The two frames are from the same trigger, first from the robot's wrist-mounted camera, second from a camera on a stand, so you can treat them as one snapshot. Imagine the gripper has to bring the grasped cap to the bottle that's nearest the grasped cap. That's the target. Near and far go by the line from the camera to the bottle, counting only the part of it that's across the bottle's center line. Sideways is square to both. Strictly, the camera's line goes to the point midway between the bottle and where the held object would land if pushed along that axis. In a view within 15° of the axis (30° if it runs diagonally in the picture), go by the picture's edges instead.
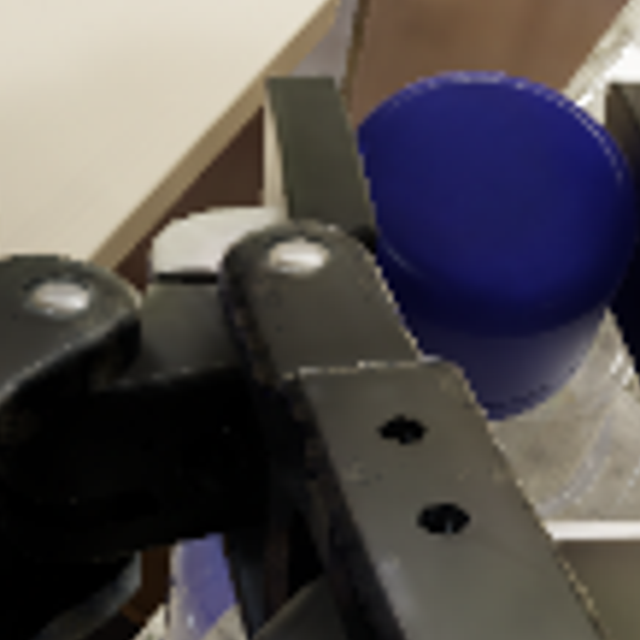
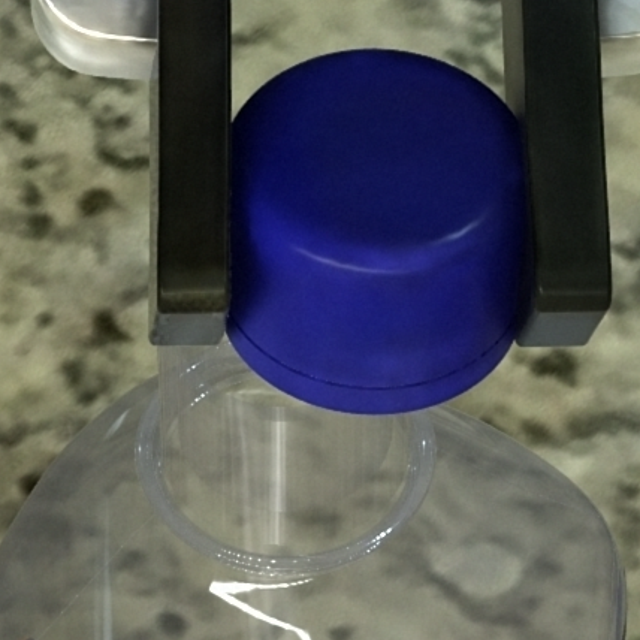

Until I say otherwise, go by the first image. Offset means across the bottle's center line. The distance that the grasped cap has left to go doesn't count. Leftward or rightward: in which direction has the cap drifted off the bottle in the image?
Leftward
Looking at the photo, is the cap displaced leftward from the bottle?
Yes
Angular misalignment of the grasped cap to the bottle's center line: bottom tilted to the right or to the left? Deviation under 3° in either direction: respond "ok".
ok
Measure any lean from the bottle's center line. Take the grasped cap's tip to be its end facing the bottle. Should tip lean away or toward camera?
toward
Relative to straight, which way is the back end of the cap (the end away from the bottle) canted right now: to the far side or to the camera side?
Camera side
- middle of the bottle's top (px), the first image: (529, 319)
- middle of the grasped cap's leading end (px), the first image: (459, 298)
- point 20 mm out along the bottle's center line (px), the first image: (571, 213)
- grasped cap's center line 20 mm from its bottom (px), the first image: (491, 193)
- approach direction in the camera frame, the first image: [-0.06, 0.67, 0.74]
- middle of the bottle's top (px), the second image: (284, 320)
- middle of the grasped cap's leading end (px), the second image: (370, 300)
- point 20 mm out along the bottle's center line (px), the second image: (284, 189)
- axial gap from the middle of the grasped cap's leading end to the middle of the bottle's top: 3.4 mm
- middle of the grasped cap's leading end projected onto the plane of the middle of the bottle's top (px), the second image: (369, 321)
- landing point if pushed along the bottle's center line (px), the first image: (453, 315)
